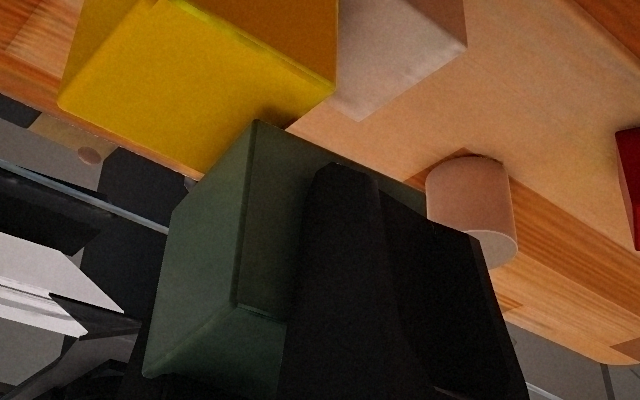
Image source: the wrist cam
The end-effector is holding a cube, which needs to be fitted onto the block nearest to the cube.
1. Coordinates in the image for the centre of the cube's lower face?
[295, 201]
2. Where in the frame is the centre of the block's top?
[351, 51]
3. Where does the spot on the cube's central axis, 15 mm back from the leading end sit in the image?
[288, 285]
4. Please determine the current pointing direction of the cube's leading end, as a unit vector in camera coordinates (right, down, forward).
[0.05, -0.82, 0.57]
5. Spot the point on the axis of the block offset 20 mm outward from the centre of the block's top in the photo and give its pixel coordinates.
[351, 139]
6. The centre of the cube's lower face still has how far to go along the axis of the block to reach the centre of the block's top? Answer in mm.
32.8 mm
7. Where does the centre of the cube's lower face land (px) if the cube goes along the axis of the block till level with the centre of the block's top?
[302, 48]
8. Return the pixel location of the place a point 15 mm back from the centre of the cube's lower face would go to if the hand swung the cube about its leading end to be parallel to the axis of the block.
[291, 287]
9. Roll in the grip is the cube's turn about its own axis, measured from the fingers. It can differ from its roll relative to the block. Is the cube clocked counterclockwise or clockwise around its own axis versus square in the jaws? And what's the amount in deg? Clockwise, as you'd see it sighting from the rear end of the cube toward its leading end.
counterclockwise, 9.6°
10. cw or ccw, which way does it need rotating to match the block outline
cw
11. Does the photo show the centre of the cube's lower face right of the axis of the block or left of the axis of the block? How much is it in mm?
left, 8.8 mm
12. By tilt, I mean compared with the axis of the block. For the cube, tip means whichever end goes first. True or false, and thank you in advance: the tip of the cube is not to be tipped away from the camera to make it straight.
True
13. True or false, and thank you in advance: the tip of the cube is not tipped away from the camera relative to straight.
False
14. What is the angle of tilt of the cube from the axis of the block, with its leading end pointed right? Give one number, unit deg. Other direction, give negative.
1.6
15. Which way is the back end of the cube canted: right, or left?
It's canted left.
